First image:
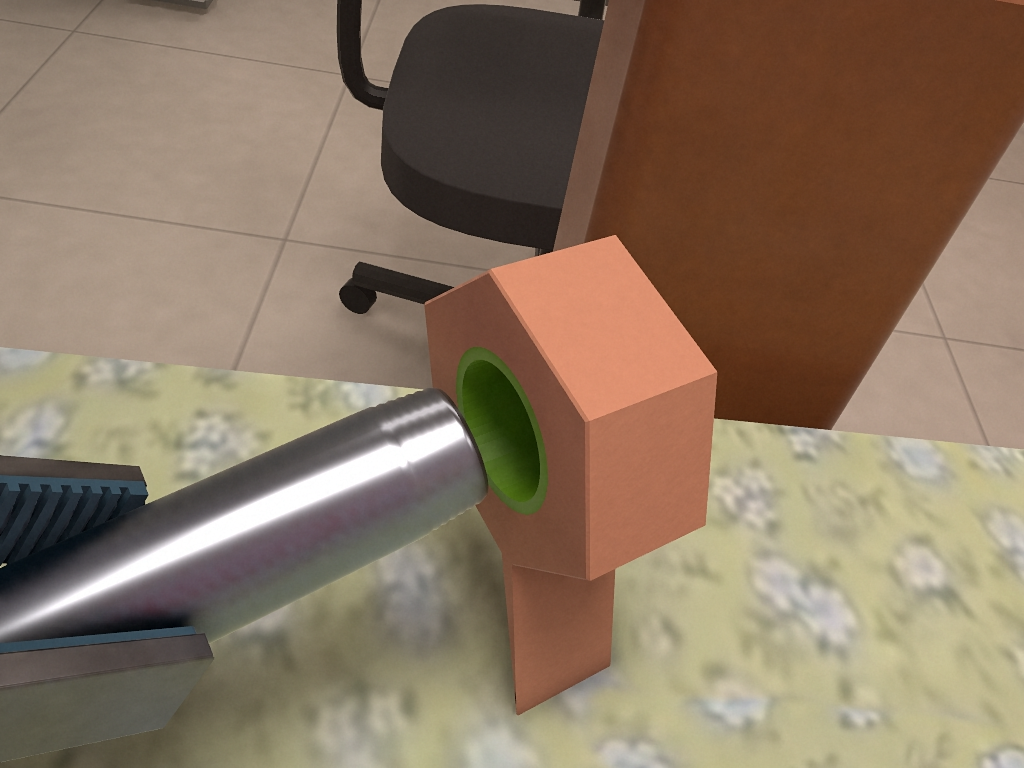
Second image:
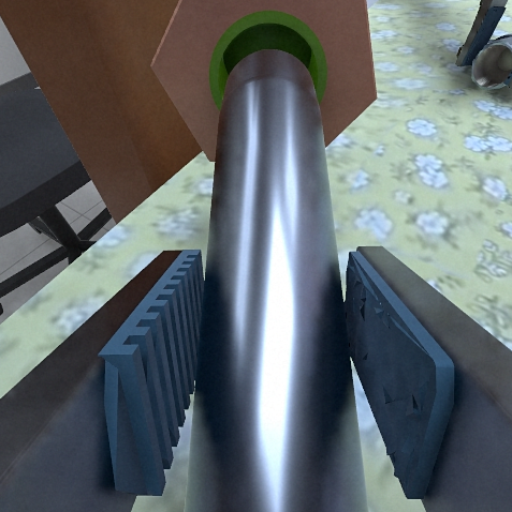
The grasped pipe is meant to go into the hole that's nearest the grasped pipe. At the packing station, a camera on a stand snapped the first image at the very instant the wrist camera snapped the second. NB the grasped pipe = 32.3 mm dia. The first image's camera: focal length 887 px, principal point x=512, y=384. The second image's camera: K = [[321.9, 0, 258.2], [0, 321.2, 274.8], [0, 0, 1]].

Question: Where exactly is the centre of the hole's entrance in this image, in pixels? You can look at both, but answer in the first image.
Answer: x=498, y=431
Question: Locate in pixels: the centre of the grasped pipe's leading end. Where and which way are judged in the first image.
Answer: x=459, y=442
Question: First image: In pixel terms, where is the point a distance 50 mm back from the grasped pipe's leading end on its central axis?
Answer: x=257, y=536
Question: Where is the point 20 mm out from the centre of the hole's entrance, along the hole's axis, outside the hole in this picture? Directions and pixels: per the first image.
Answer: x=425, y=458
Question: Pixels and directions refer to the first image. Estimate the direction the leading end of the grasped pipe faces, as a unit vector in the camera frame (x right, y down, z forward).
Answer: [0.86, -0.39, 0.32]
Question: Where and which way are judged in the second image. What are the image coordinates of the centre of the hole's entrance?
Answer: x=267, y=83
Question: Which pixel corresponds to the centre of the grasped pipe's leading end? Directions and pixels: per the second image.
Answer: x=269, y=93
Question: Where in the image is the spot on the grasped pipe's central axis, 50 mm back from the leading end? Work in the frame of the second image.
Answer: x=271, y=211
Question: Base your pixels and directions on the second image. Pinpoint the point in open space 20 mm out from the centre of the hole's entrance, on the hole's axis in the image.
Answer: x=268, y=111
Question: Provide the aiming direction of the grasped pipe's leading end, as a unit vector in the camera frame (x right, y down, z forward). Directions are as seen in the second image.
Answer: [0.00, -0.90, 0.44]
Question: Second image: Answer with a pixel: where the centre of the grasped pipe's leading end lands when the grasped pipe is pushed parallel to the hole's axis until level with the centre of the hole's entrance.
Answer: x=268, y=77
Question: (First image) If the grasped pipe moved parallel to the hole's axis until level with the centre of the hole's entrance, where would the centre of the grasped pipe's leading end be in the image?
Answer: x=500, y=427
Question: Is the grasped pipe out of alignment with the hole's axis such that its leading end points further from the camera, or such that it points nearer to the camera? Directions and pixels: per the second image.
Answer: Nearer
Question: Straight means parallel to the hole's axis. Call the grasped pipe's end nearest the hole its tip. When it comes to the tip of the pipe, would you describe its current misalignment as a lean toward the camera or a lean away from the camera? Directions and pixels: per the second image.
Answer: Toward
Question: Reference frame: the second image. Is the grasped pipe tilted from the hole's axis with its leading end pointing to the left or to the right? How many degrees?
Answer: Right, 1 deg
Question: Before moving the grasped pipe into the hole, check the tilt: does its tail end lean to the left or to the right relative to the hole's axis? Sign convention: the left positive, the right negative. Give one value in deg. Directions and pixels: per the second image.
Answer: 1
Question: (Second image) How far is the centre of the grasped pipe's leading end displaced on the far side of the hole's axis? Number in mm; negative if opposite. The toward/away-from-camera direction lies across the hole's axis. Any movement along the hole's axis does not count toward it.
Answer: -1.9
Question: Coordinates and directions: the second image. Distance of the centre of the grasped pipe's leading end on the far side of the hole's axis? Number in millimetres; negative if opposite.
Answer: -1.9
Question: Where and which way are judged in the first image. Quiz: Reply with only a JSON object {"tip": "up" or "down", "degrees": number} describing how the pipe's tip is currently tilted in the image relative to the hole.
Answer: {"tip": "up", "degrees": 5}
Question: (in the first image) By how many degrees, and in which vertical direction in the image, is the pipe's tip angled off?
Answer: 5° up
